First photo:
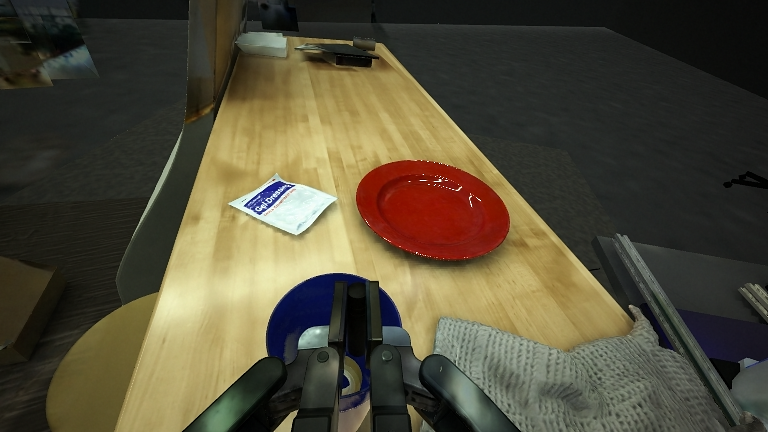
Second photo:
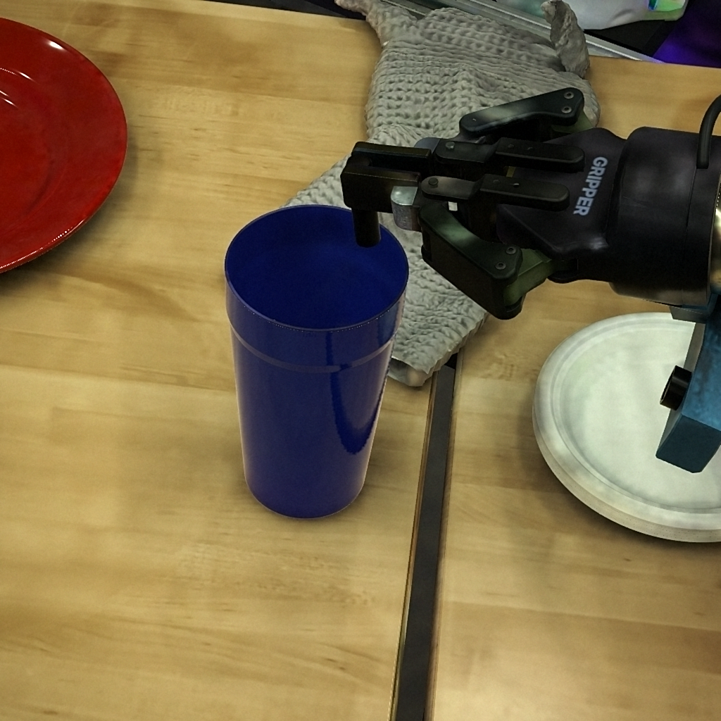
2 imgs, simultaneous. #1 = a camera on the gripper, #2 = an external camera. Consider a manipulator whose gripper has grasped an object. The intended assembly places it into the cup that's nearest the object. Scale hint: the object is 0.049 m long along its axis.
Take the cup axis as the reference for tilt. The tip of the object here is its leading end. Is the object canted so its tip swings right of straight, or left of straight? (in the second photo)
Right
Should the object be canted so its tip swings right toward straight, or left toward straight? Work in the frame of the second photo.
Left
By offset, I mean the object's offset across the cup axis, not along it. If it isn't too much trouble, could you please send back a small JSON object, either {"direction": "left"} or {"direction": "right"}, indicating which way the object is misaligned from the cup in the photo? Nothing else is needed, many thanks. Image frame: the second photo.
{"direction": "right"}
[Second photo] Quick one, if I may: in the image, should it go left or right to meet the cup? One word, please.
left
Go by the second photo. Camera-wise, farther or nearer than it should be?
Farther
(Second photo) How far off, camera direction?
7 mm too far from the camera.
